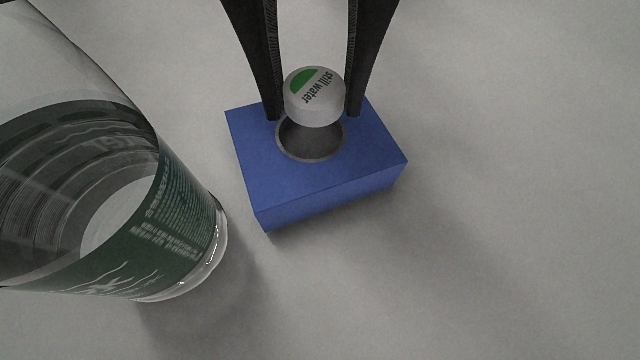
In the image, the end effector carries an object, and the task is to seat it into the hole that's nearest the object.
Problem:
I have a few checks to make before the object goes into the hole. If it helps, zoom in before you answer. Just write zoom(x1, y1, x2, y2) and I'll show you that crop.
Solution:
zoom(250, 50, 400, 200)
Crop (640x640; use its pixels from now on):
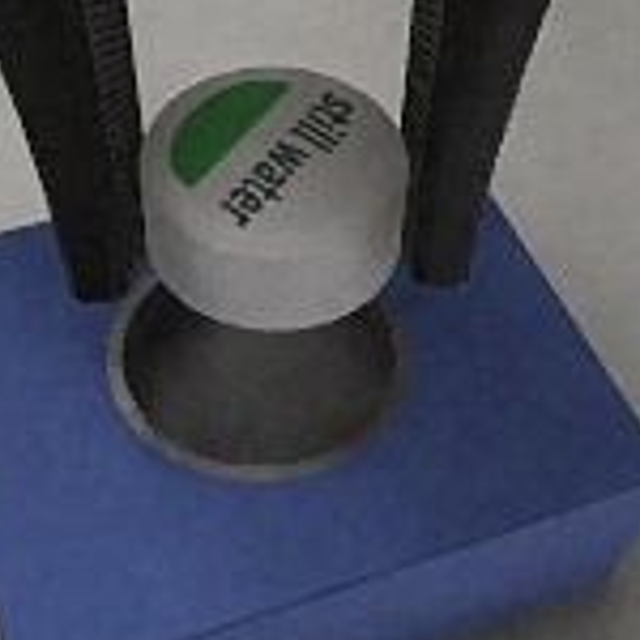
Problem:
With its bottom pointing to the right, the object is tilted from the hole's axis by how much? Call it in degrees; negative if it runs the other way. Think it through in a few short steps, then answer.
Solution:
Bottom at [274, 231]
10 mm back along its center line: [274, 166]
If it were straight, that would be at [274, 166]
The difference has a component of 0.2 px to the left
At about 8.71 px/mm, that's 0.2 / 8.71 = 0.0 mm
Its top leans asin(0.0 / 10) = 0° that way
So: 0
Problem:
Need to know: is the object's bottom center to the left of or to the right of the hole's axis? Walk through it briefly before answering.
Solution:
Bottom at [274, 231], hole at [259, 350]
Gap along the axis ≈ 16.7 mm
Pushed straight in, it lands at [272, 320]
Its miss has a component of 13.1 px to the right
Scale that way ≈ 7.37 px/mm
Offset = 13.1 / 7.37 = 1.8 mm
So: Right
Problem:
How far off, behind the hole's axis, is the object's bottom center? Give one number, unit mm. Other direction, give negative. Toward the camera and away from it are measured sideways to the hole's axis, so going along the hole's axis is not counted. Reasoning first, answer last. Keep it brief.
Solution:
Bottom at [274, 231], hole at [259, 350]
Gap along the axis ≈ 16.7 mm
Pushed straight in, it lands at [272, 320]
Its miss has a component of 30.3 px away from the viewer
Scale that way ≈ 5.8 px/mm
Offset = 30.3 / 5.8 = 5.2 mm
So: 5.2
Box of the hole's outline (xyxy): [121, 248, 395, 466]
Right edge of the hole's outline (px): [396, 352]
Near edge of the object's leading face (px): [274, 331]
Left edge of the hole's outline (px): [121, 349]
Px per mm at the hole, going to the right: 7.4
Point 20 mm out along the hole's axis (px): [259, 242]
